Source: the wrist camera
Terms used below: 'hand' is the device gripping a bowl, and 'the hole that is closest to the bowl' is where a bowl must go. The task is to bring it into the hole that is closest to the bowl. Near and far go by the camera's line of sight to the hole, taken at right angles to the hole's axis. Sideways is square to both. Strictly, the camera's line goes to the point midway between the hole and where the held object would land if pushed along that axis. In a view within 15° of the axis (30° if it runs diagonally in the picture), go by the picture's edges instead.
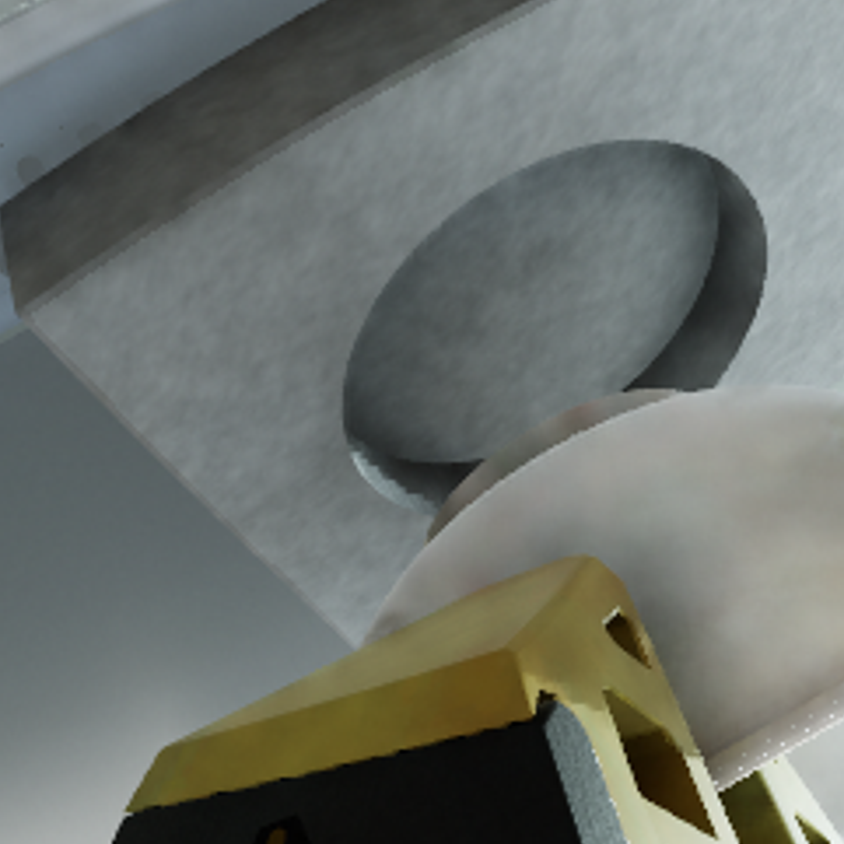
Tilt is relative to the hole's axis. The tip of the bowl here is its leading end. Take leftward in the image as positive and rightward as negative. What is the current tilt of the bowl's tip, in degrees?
-3°

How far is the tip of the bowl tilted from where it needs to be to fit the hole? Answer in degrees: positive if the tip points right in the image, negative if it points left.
+3°

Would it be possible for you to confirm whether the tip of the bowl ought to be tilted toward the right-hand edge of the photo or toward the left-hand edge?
It ought to be tilted toward the left-hand edge.

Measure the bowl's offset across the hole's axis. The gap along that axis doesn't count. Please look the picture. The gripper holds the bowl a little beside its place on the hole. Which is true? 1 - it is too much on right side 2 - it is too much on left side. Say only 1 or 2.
2

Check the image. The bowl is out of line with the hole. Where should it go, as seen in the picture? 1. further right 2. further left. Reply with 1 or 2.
1

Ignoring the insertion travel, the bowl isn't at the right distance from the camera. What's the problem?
It's too close to the camera.

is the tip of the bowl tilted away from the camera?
no

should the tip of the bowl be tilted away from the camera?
yes
